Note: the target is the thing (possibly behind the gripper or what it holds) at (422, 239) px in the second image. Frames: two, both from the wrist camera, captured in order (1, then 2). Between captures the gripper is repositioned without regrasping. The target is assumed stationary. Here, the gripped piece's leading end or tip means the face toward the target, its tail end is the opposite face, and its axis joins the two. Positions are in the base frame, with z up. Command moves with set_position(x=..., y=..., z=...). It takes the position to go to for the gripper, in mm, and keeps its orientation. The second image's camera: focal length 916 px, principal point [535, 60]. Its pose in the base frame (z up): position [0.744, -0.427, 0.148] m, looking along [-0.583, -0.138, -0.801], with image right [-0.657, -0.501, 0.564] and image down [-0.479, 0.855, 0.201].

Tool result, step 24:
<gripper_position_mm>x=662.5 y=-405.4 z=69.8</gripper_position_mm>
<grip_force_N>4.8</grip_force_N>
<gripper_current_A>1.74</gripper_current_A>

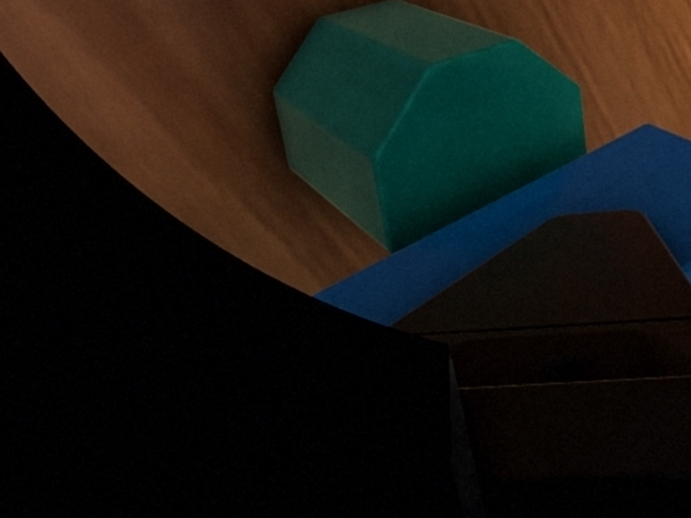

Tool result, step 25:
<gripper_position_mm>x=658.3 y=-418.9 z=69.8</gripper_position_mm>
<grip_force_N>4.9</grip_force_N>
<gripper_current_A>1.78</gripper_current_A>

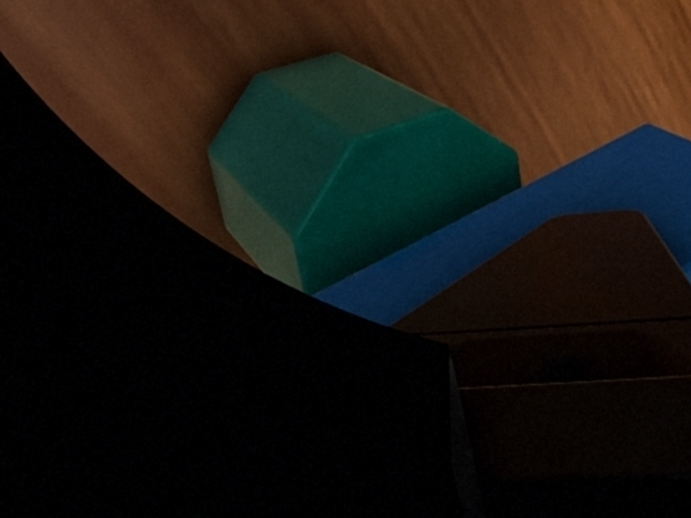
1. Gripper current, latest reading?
1.78 A

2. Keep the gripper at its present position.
set_position(x=658.3, y=-418.9, z=69.8)

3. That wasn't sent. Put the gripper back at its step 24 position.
set_position(x=662.5, y=-405.4, z=69.8)

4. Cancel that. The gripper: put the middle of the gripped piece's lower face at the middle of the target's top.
set_position(x=665.5, y=-420.0, z=58.3)
